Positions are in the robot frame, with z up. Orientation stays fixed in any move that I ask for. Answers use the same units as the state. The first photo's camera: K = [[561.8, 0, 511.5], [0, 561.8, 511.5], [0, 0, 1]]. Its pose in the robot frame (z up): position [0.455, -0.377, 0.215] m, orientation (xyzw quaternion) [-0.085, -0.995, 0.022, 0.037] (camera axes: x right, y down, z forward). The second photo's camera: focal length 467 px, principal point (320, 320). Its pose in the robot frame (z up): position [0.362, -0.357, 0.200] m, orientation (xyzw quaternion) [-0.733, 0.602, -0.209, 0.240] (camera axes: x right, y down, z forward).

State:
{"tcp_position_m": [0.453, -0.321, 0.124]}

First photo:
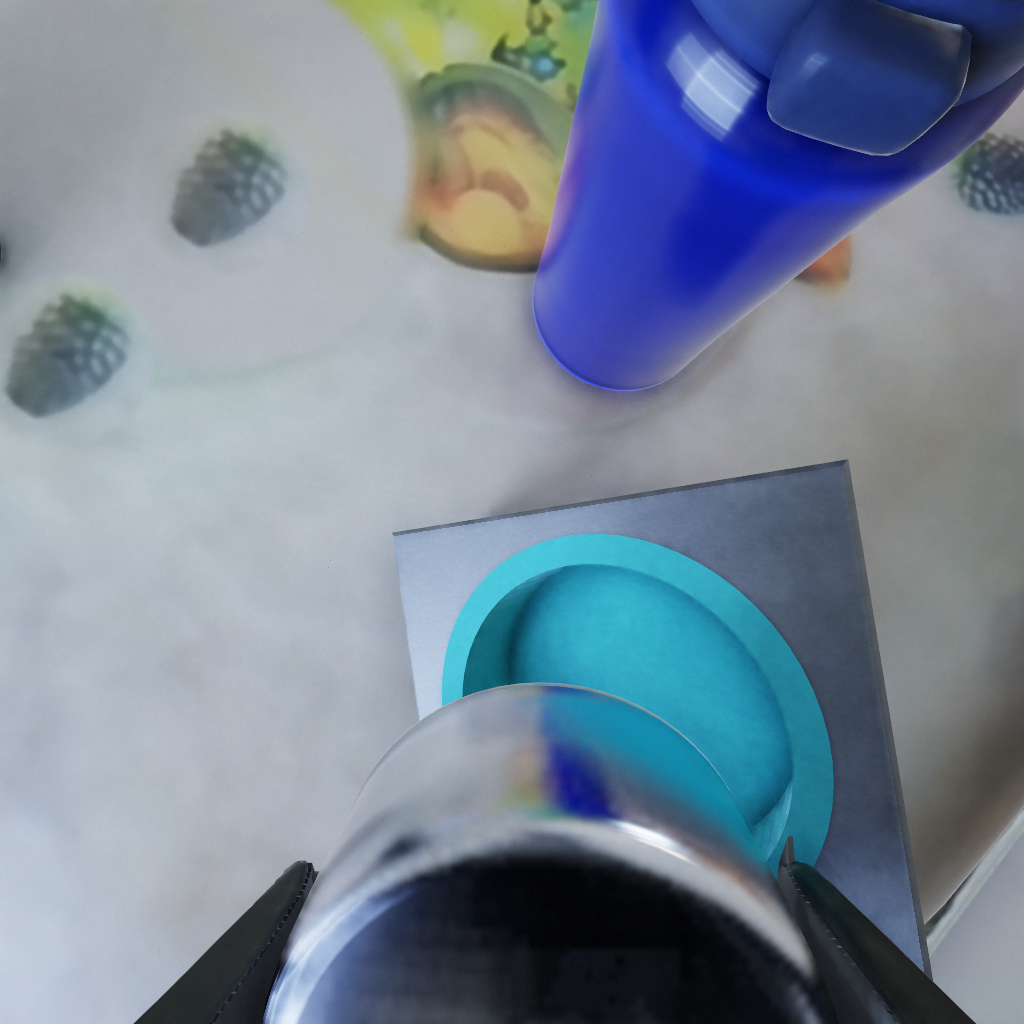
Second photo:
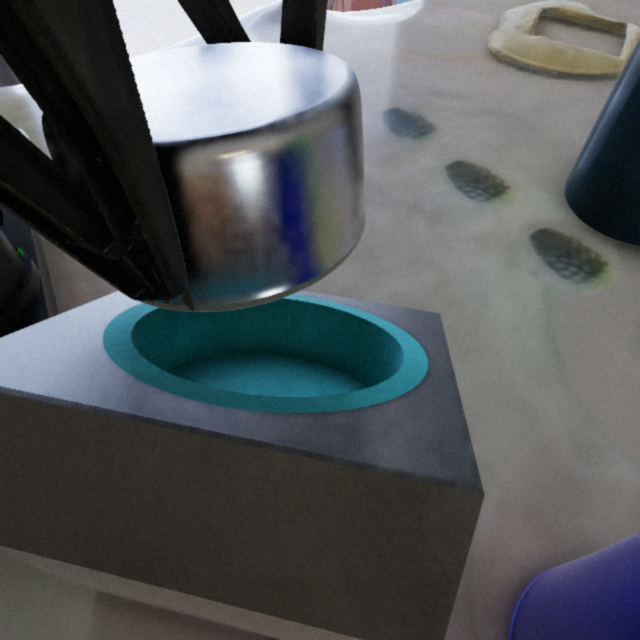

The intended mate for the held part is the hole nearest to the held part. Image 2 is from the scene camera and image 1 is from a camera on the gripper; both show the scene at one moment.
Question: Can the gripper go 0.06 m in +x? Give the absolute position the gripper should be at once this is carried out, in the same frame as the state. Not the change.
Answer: [0.513, -0.321, 0.124]
